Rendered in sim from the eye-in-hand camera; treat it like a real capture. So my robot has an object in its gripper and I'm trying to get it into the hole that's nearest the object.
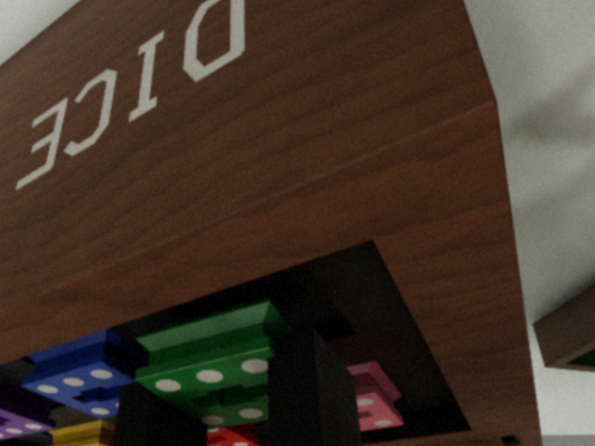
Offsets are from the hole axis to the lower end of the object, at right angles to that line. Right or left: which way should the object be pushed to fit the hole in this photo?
It should be pushed to the right.
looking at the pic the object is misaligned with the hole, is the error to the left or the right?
to the left
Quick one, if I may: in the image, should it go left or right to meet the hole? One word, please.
right
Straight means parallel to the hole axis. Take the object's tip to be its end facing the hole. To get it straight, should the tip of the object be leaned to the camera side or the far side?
Lean it 4° to the camera side.
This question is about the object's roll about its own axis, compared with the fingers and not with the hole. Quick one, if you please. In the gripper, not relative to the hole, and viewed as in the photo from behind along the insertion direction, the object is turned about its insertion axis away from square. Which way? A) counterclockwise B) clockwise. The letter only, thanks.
B
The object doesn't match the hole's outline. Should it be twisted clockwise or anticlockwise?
anticlockwise
